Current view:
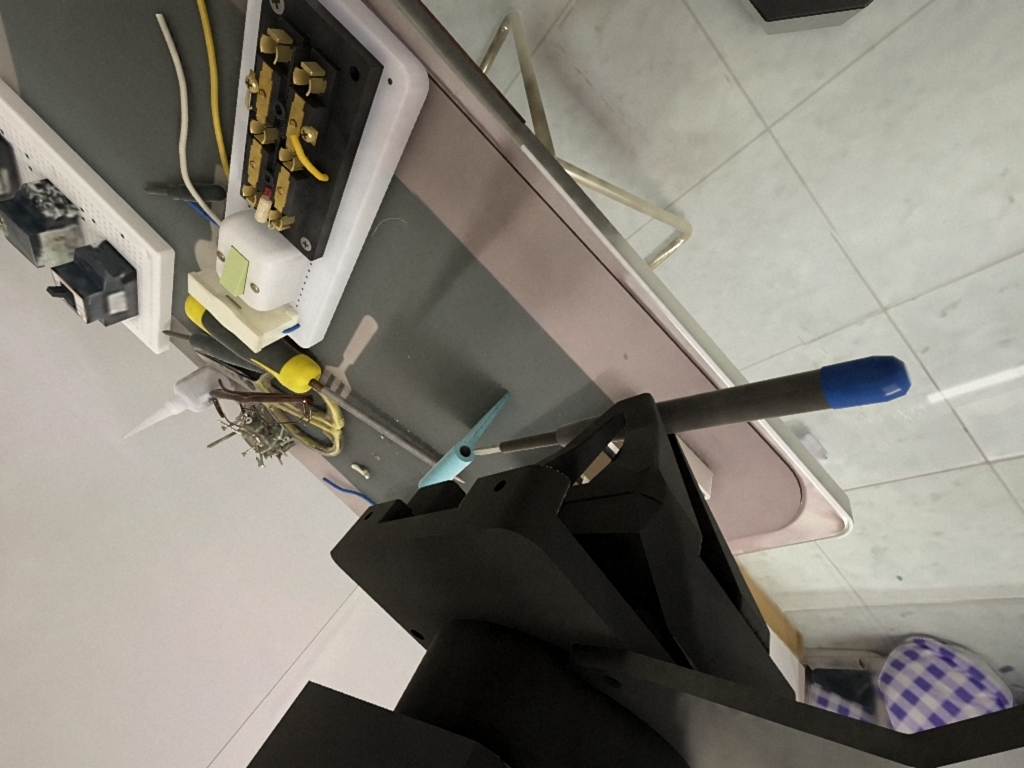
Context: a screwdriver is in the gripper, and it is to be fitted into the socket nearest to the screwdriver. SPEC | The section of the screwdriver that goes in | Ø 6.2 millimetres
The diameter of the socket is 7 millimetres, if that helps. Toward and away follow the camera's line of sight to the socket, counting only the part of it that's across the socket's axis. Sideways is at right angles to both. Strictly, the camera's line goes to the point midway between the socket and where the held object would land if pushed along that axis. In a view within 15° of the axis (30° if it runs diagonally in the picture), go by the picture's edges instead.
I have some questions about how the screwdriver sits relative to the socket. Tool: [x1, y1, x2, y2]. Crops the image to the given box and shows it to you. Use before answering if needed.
[430, 400, 530, 500]
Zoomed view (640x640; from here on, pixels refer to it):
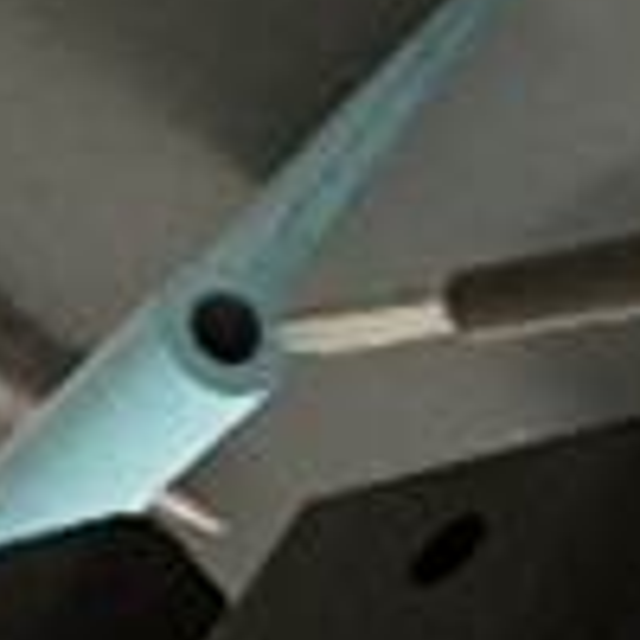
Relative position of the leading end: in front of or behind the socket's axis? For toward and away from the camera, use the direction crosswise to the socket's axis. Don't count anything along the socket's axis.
Behind
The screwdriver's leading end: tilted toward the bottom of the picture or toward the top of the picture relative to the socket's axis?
Up
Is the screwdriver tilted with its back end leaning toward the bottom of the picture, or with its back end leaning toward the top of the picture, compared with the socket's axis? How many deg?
Down, 17 deg
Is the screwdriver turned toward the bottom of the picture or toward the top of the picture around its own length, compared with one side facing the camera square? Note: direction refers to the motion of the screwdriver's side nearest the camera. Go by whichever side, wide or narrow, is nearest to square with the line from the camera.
Down
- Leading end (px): x=278, y=336
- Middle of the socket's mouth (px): x=226, y=328
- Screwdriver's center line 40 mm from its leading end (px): x=556, y=286
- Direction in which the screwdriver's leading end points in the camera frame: [-0.62, 0.22, 0.75]
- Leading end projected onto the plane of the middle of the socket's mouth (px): x=262, y=351
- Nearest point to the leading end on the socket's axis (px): x=242, y=313
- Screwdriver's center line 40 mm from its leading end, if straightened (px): x=500, y=133
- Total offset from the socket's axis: 3.9 mm
